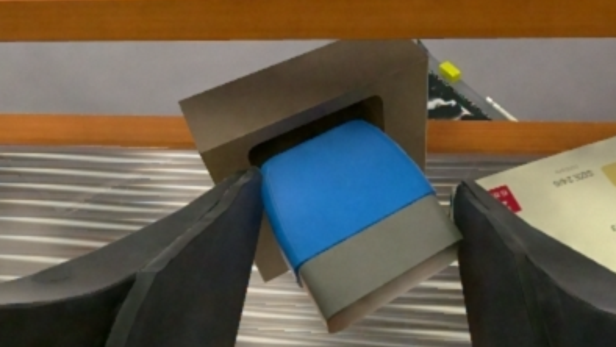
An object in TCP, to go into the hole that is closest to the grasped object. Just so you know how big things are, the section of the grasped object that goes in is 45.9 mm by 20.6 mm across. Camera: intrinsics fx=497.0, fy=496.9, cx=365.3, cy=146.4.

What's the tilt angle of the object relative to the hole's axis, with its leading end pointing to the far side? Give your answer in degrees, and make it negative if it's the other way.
-9
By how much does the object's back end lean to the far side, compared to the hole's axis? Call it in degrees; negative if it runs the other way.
9
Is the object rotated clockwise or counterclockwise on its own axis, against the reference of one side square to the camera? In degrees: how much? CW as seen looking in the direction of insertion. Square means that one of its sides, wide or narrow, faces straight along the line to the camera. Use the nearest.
Clockwise, 12 deg
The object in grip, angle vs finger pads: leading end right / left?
Left
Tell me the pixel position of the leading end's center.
(312, 152)
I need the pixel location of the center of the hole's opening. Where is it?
(321, 142)
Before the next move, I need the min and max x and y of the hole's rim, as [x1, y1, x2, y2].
[244, 91, 385, 192]
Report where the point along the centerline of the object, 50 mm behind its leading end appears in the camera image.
(396, 283)
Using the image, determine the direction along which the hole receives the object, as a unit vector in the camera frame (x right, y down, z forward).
[-0.47, -0.64, 0.61]
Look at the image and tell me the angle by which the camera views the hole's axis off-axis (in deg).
49 deg
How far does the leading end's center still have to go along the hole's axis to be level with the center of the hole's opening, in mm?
1.8 mm
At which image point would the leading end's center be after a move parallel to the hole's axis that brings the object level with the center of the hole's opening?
(310, 148)
